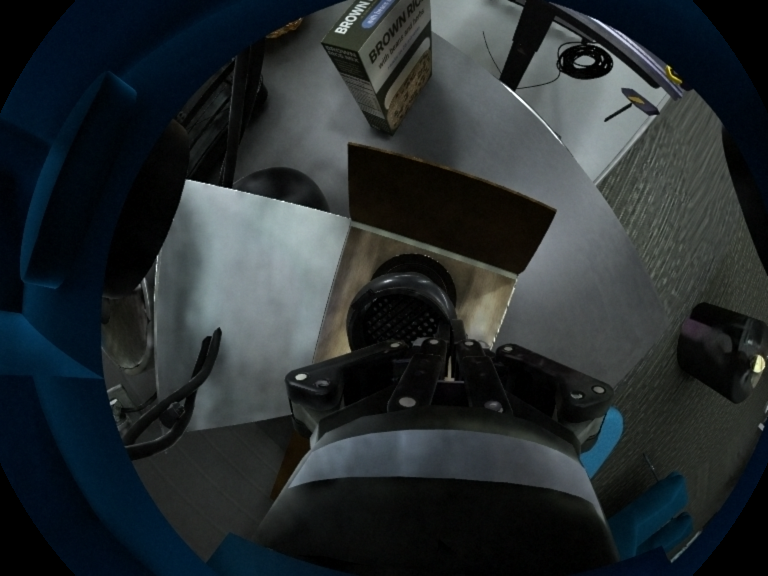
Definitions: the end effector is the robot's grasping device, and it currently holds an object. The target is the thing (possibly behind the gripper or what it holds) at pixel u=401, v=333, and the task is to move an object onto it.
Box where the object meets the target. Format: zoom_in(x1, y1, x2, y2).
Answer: zoom_in(300, 240, 510, 450)
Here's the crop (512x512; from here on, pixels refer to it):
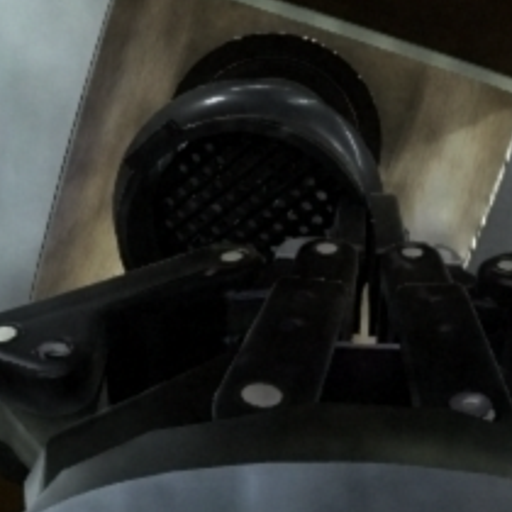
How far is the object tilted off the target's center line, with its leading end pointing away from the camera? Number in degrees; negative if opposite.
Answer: -10.3
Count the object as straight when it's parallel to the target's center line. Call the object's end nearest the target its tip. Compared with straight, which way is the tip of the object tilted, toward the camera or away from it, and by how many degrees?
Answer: Toward the camera, 10.3°
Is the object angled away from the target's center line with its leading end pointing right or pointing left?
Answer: Right
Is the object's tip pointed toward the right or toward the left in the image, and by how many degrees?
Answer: Toward the right, 9.5°
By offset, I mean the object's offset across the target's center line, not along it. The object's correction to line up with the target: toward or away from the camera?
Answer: Away
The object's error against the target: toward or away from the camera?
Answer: Toward
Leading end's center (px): (255,220)
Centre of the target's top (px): (247,226)
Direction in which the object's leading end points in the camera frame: [0.35, -0.27, 0.90]
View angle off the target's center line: 18.7 deg
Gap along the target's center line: 11.9 mm
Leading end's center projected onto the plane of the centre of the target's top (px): (258,208)
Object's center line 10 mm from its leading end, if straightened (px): (252,231)
